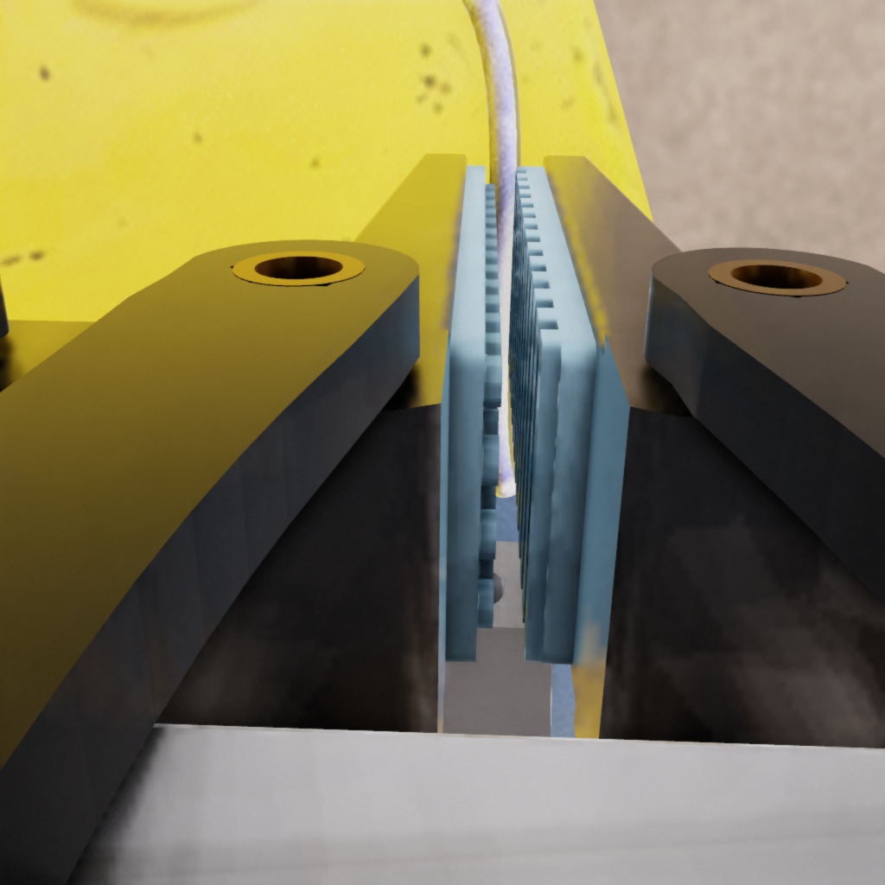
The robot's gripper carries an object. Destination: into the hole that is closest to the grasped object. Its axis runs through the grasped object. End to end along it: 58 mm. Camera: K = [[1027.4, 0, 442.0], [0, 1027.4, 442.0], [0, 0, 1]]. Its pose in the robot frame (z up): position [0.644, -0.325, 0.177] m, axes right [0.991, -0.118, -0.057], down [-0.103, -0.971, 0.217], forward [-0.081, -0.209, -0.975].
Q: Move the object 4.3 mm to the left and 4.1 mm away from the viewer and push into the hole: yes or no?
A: No. Tilt the object's back end 11.8° toward the viewer, pivoting on its leading end. Then make that move, and push it straight in.

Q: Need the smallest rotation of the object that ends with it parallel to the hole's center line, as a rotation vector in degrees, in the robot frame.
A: [12, -1, 1]

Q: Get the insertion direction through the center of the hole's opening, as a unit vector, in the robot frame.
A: [-0.07, -0.91, -0.41]

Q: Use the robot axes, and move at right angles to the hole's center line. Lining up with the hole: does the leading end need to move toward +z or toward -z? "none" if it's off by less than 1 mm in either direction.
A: -z
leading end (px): (505, 494)
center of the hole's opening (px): (476, 588)
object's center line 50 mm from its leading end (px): (499, 67)
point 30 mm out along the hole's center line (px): (467, 412)
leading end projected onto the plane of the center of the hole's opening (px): (508, 608)
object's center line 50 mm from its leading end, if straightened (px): (494, 89)
